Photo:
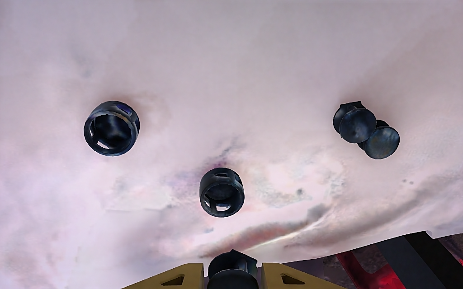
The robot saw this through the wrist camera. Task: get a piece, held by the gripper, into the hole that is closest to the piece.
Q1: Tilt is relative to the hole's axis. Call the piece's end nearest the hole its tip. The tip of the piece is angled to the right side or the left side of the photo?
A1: It is angled to the right side.
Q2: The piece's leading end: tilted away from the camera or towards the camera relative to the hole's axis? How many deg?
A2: 2.1° away
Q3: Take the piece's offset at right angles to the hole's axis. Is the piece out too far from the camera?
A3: No
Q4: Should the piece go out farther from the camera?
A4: Yes
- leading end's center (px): [232, 270]
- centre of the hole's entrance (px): [222, 200]
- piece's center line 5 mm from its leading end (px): [232, 285]
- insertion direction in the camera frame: [-0.10, -0.43, 0.90]
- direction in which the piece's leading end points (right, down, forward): [0.00, -0.41, 0.91]
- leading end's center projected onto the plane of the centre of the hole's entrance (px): [222, 196]
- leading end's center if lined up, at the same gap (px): [232, 275]
